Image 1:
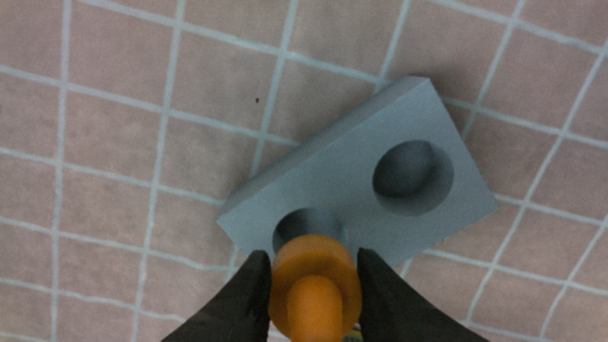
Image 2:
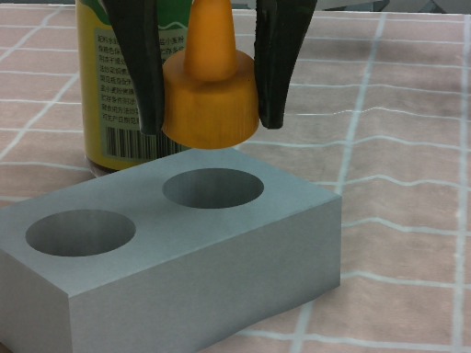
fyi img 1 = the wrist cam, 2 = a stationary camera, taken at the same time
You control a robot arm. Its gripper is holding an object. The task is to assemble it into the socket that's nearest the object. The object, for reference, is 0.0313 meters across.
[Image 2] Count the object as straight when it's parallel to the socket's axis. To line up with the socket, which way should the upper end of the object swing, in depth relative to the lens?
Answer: Away from the lens
